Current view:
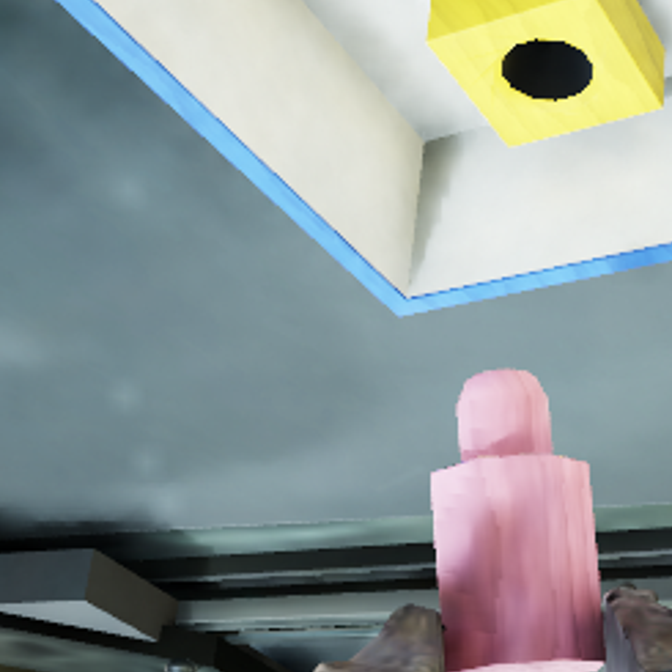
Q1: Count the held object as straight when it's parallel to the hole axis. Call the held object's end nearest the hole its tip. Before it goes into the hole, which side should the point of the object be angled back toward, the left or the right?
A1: It should be angled back toward the right.

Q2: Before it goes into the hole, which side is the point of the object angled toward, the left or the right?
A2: It's angled toward the left.

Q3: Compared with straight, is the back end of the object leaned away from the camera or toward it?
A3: Away from the camera

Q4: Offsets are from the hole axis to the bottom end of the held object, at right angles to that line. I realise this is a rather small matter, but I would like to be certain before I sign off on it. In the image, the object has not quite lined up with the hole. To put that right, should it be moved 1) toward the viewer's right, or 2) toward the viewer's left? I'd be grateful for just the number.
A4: 1
